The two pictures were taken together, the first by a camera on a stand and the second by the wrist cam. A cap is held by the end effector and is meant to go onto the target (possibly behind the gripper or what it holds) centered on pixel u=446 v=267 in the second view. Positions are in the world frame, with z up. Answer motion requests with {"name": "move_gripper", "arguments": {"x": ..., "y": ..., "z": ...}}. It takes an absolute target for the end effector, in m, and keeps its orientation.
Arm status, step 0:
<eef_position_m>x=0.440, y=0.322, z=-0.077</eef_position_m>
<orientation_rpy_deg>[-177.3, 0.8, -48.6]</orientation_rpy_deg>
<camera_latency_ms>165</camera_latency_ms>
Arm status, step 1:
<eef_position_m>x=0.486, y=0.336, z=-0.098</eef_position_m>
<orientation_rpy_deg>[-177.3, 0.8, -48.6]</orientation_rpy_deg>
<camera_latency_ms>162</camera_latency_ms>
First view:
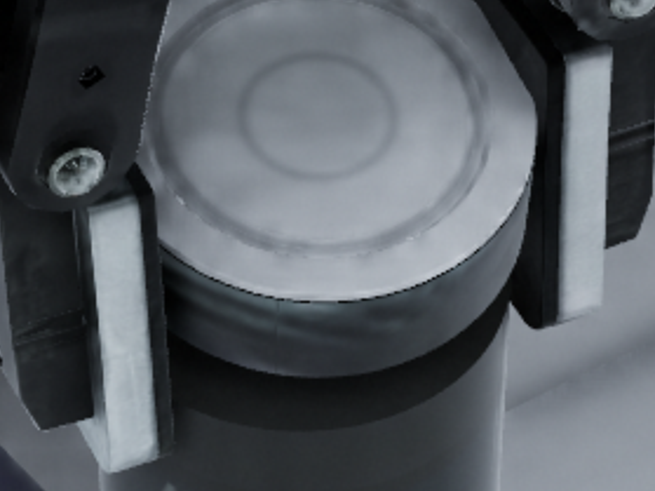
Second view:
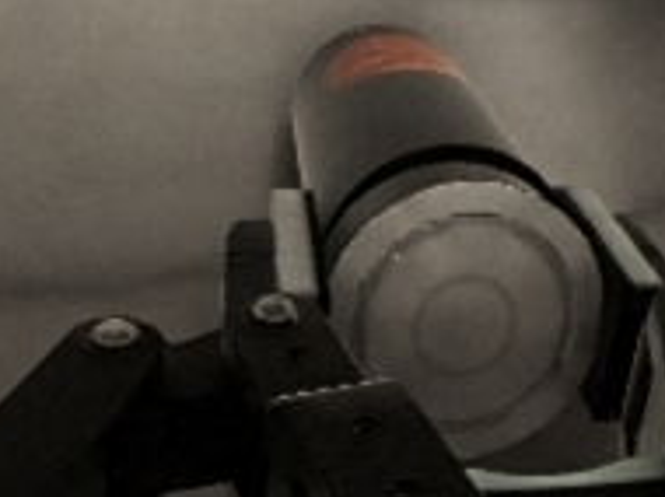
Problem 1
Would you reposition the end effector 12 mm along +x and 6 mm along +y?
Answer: {"name": "move_gripper", "arguments": {"x": 0.498, "y": 0.342, "z": -0.098}}
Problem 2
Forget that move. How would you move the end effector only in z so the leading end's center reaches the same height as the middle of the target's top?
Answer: {"name": "move_gripper", "arguments": {"x": 0.486, "y": 0.336, "z": -0.107}}
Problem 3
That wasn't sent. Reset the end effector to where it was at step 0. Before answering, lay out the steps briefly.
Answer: Now at x=0.486, y=0.336, z=-0.098
Move by x=-0.046, y=-0.014, z=0.021
x: 0.486 - 0.046 = 0.440
y: 0.336 - 0.014 = 0.322
z: -0.098 + 0.021 = -0.077
Answer: {"name": "move_gripper", "arguments": {"x": 0.440, "y": 0.322, "z": -0.077}}
